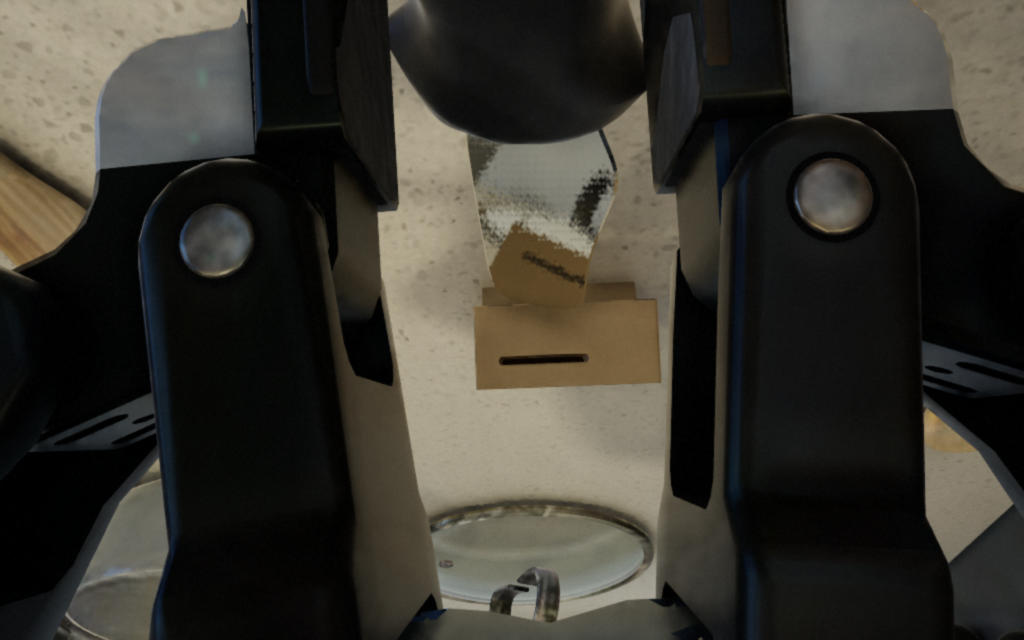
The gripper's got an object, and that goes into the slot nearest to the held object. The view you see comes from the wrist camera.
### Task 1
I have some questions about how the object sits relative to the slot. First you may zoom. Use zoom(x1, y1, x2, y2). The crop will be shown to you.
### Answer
zoom(440, 180, 660, 400)
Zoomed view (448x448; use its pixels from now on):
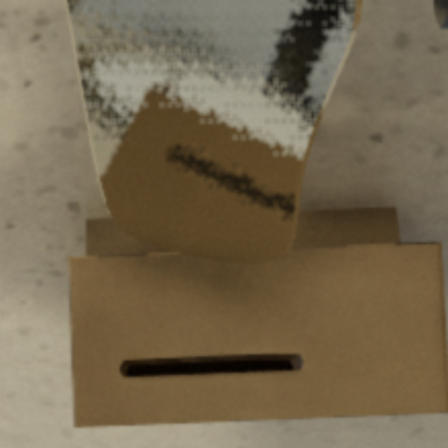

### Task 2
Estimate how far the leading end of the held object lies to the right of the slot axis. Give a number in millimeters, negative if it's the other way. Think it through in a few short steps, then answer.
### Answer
Leading end at [201, 255], slot at [211, 364]
Gap along the axis ≈ 6.1 mm
Pushed straight in, it lands at [201, 258]
Its miss has a component of 9.6 px to the left
Scale that way ≈ 6.21 px/mm
Offset = 9.6 / 6.21 = 1.5 mm
So: -1.5

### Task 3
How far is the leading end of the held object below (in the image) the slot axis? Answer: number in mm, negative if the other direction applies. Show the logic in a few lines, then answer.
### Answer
Leading end at [201, 255], slot at [211, 364]
Gap along the axis ≈ 6.1 mm
Pushed straight in, it lands at [201, 258]
Its miss has a component of 106.0 px toward the top of the picture
Scale that way ≈ 6.19 px/mm
Offset = 106.0 / 6.19 = 17.1 mm
So: -17.1

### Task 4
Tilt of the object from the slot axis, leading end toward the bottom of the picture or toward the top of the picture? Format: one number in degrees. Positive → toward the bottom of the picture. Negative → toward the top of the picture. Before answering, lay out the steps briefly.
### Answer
Leading end at [201, 255]
50 mm back along its center line: [192, 169]
If it were straight, that would be at [204, 217]
The difference has a component of 48.2 px toward the top of the picture
At about 7.71 px/mm, that's 48.2 / 7.71 = 6.3 mm
Its rear end leans asin(6.3 / 50) = 7° that way, so its leading end points toward the bottom of the picture
So: 7

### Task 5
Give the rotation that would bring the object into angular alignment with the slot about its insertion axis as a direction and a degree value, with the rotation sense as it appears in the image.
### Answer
anticlockwise 14 deg

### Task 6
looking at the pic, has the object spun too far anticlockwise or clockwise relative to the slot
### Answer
clockwise

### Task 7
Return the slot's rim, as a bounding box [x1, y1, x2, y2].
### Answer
[119, 353, 303, 376]

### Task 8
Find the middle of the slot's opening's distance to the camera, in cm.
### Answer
27.2 cm

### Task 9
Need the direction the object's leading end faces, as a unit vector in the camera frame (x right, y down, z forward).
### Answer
[0.05, 0.20, 0.98]
